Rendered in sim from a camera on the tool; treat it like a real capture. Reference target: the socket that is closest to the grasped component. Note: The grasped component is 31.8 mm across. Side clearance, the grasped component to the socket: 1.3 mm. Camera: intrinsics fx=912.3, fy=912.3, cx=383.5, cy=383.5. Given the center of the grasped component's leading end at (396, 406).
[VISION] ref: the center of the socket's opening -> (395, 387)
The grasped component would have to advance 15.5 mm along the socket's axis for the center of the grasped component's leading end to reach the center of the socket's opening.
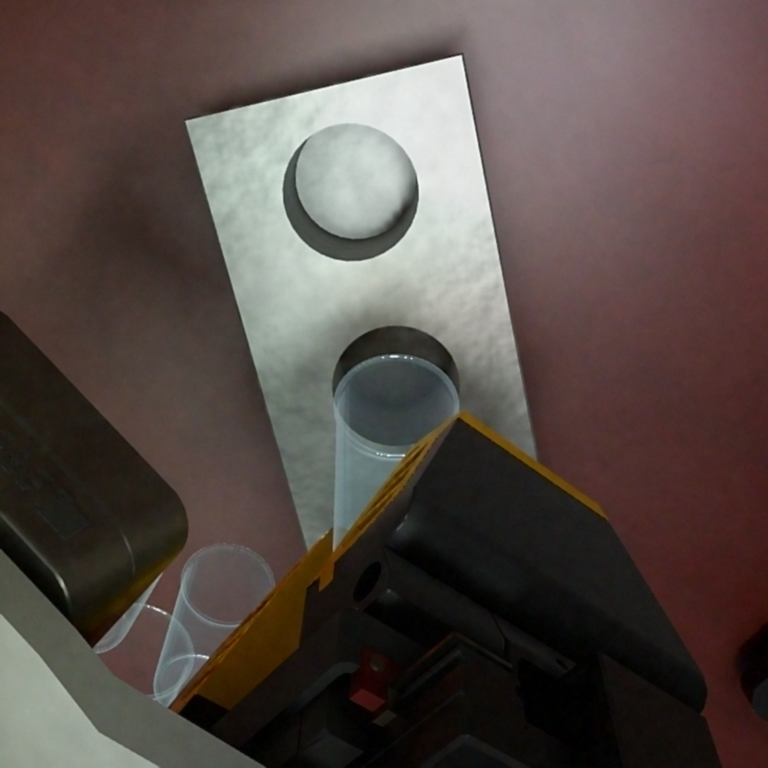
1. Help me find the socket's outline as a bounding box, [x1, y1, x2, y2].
[332, 325, 459, 446]

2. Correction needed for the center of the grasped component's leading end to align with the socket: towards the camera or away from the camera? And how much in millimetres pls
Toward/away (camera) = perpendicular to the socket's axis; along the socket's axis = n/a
Away, 0.2 mm

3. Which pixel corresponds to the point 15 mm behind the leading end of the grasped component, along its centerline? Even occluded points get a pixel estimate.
(394, 442)

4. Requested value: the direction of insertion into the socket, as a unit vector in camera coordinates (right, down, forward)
[0.01, -0.33, 0.94]

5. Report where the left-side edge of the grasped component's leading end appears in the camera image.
(333, 406)

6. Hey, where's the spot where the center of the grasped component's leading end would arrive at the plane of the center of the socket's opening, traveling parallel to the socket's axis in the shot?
(396, 386)

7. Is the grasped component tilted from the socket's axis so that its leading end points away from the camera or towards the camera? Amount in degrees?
Towards, 14 degrees

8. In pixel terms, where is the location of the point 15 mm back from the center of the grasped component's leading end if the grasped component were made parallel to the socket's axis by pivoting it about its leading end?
(396, 429)

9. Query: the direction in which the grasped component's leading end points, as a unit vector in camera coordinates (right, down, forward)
[0.03, -0.55, 0.84]
